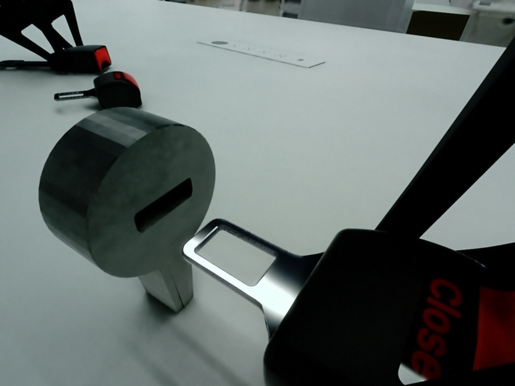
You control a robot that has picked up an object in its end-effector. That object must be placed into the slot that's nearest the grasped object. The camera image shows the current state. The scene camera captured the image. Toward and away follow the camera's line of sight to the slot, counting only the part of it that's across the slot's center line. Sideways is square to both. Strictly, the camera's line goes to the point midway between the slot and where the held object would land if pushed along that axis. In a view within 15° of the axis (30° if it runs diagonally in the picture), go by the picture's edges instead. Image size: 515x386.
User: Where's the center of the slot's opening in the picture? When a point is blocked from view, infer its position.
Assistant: (166,204)

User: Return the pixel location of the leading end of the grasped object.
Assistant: (198,234)

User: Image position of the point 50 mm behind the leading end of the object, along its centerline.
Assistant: (335,312)

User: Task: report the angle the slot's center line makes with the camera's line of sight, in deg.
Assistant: 52°

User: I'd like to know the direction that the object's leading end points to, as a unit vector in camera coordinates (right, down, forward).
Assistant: [-0.82, -0.35, 0.46]

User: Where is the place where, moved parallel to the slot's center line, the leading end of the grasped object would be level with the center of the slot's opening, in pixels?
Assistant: (171,219)

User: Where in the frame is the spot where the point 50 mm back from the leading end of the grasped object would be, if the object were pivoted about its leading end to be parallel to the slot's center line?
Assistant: (338,308)

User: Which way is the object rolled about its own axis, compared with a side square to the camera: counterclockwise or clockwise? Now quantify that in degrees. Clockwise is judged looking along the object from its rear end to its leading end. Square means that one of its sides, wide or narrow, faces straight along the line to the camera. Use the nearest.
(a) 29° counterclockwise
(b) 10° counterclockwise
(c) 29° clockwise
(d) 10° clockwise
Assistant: c

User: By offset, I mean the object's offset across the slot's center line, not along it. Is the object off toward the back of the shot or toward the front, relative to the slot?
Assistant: Toward the back

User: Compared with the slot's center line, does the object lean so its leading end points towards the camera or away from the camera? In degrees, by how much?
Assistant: Away, 4°

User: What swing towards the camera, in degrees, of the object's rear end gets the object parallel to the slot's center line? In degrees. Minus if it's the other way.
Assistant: -4

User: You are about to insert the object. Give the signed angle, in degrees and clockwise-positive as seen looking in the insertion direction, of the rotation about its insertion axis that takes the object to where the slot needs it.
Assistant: +5°

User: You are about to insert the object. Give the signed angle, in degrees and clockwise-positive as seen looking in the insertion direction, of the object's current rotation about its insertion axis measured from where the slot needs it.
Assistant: -5°

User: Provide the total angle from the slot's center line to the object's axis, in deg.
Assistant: 4°
